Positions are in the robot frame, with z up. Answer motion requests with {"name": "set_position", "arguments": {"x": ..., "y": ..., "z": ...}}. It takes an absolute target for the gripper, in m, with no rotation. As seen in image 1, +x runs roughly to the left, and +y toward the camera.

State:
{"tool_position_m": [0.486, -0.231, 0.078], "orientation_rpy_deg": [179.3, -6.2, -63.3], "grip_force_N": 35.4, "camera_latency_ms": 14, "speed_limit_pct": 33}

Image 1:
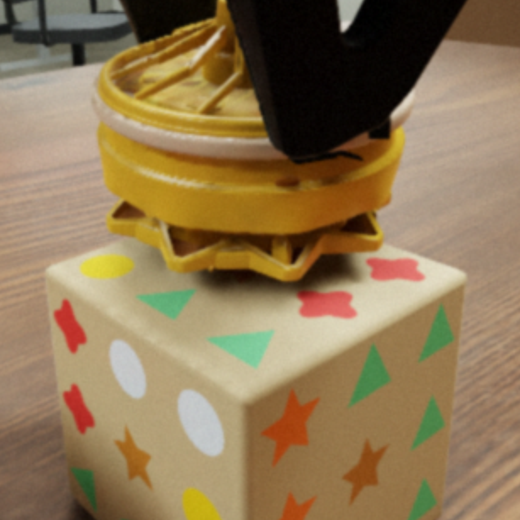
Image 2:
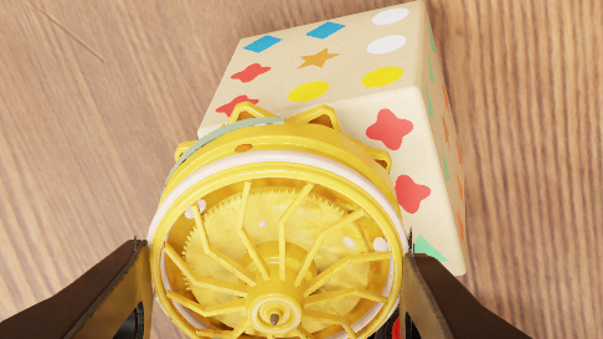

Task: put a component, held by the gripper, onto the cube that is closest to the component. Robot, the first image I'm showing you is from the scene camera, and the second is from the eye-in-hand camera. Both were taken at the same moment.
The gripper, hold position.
{"name": "set_position", "arguments": {"x": 0.486, "y": -0.231, "z": 0.078}}
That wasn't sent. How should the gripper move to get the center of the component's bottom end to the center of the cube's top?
{"name": "set_position", "arguments": {"x": 0.486, "y": -0.219, "z": 0.072}}
